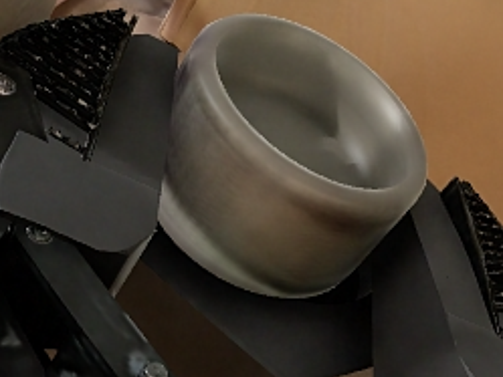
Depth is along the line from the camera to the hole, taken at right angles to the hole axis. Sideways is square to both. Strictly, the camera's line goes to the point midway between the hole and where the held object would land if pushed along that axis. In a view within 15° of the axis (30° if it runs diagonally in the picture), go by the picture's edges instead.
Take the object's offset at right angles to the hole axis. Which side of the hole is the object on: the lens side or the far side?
the lens side
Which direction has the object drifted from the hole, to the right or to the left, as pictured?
It has drifted to the left.
